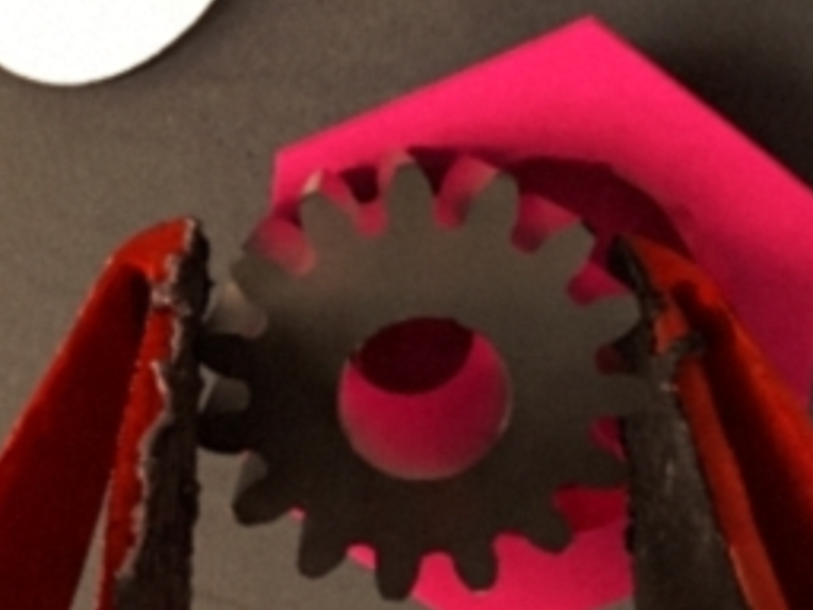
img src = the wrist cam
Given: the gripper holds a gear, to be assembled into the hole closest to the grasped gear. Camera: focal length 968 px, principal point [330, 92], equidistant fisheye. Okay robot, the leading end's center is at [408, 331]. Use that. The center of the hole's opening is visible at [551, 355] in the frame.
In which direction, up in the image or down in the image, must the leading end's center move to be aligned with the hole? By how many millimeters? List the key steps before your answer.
Leading end at [408, 331], hole at [551, 355]
Gap along the axis ≈ 1.8 mm
Pushed straight in, it lands at [408, 328]
Its miss has a component of 27.9 px up in the image
Scale that way ≈ 8.3 px/mm
Offset = 27.9 / 8.3 = 3.4 mm
So: down, 3.4 mm
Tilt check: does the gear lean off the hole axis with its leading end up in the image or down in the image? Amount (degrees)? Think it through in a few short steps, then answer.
Leading end at [408, 331]
20 mm back along its center line: [420, 382]
If it were straight, that would be at [408, 373]
The difference has a component of 8.3 px down in the image
At about 10.14 px/mm, that's 8.3 / 10.14 = 0.8 mm
Its back end leans asin(0.8 / 20) = 2° that way, so its leading end points up in the image
So: up, 2°
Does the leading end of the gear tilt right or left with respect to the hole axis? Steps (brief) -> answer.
Leading end at [408, 331]
20 mm back along its center line: [420, 382]
If it were straight, that would be at [408, 373]
The difference has a component of 12.9 px right
At about 10.59 px/mm, that's 12.9 / 10.59 = 1.2 mm
Its back end leans asin(1.2 / 20) = 3° that way, so its leading end points left
So: left
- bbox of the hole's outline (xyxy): [353, 158, 739, 537]
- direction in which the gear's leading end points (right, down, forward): [0.02, 0.01, 1.00]
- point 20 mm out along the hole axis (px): [579, 400]
